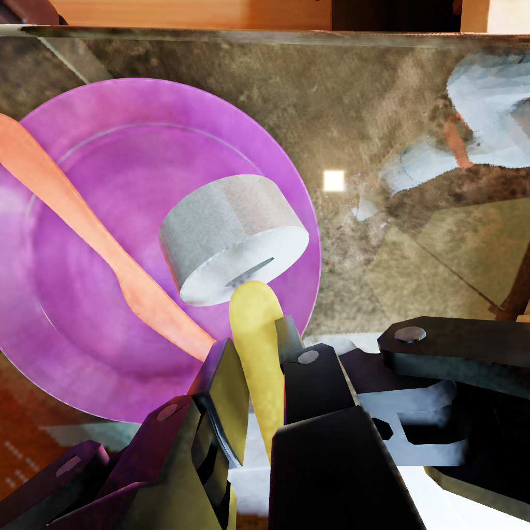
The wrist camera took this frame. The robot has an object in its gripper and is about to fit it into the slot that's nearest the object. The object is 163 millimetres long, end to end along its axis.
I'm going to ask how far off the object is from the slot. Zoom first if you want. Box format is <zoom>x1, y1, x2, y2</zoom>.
<zoom>180, 200, 410, 430</zoom>
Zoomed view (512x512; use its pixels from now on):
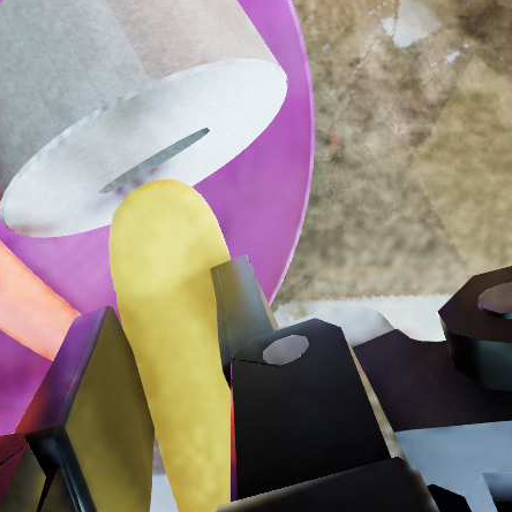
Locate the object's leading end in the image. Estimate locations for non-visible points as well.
[147, 183]
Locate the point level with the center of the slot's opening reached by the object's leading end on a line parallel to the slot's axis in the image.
[144, 177]
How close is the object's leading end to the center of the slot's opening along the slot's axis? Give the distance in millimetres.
1 mm
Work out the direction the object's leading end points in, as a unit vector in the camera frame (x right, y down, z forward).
[-0.29, -0.89, 0.36]
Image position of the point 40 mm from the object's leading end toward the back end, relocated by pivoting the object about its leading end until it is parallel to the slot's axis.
[249, 381]
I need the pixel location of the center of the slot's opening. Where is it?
[154, 161]
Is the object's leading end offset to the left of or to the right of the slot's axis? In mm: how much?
left, 3 mm
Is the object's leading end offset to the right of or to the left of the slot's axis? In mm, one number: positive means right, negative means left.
-3
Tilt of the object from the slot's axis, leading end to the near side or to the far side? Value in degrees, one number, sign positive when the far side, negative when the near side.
1
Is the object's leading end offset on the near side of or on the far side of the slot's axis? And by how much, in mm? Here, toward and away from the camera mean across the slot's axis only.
far side, 6 mm
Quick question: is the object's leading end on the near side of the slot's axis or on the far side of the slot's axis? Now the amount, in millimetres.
far side, 6 mm
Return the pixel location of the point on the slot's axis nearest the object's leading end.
[157, 167]
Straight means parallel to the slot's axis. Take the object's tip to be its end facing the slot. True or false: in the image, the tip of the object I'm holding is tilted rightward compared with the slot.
True
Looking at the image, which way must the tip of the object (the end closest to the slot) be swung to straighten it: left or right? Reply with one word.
left
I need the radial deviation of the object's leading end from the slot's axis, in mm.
6 mm
